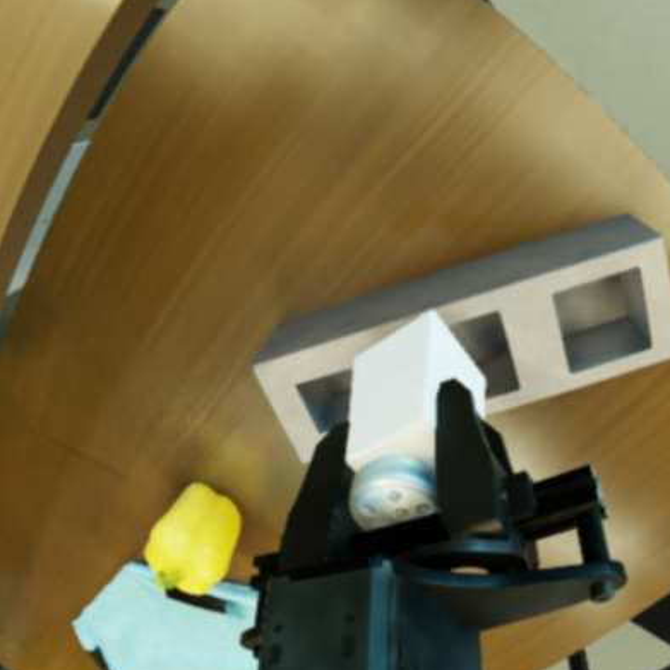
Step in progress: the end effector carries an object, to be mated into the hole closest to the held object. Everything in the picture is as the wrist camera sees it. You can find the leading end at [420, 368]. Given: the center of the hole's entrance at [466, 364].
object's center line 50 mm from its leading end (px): [414, 464]
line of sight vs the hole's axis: 27 degrees
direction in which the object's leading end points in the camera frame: [0.05, -0.47, 0.88]
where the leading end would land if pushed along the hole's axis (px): [421, 350]
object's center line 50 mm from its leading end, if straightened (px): [414, 451]
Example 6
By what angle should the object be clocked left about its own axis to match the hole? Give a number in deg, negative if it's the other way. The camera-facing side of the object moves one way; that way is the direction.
-17
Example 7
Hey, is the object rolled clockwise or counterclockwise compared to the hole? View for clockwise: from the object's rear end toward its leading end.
counterclockwise
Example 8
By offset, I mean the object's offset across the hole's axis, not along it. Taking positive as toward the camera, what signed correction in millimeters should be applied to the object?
-6.4 mm
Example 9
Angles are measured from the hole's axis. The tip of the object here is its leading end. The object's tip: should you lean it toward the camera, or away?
away
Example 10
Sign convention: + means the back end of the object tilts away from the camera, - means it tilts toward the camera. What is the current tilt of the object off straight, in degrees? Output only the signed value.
+5
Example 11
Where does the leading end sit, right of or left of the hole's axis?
left
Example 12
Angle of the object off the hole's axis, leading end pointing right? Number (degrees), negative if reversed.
0
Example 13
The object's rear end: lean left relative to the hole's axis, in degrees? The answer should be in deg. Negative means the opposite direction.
0
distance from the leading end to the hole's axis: 18.4 mm
